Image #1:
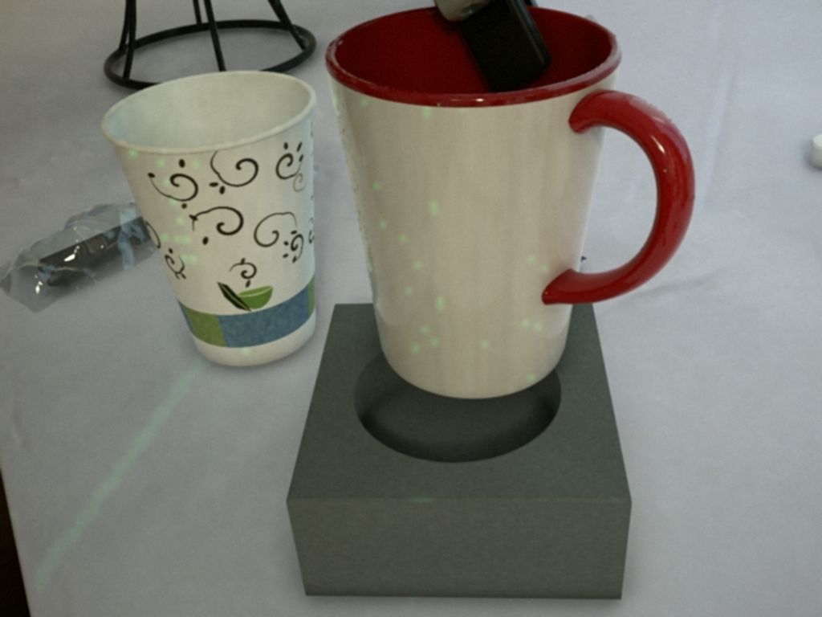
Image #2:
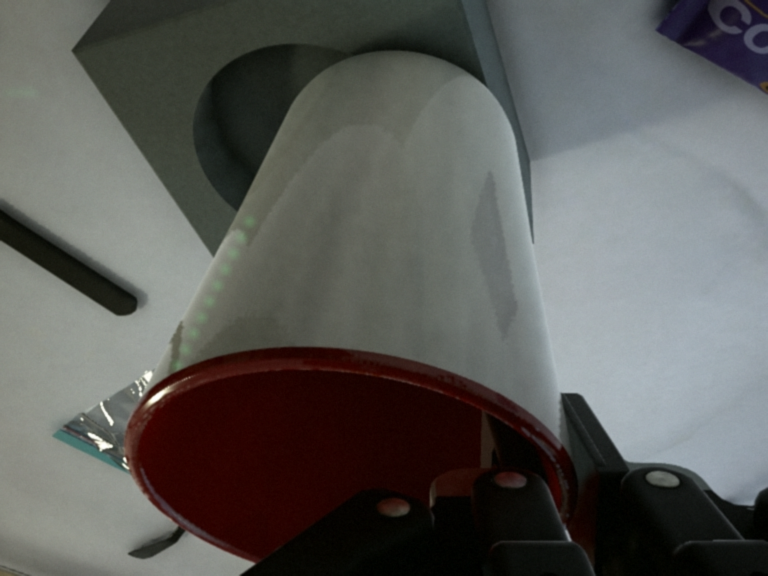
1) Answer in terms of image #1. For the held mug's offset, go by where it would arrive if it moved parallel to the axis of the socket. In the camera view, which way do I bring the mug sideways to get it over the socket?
To the left
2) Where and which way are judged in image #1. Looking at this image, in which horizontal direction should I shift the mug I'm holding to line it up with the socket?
To the left.
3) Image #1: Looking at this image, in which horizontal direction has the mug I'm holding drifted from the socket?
To the right.
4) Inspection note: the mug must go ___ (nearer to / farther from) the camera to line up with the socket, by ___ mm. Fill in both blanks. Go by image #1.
Nearer to, 25 mm
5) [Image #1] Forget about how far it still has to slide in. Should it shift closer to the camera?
Yes
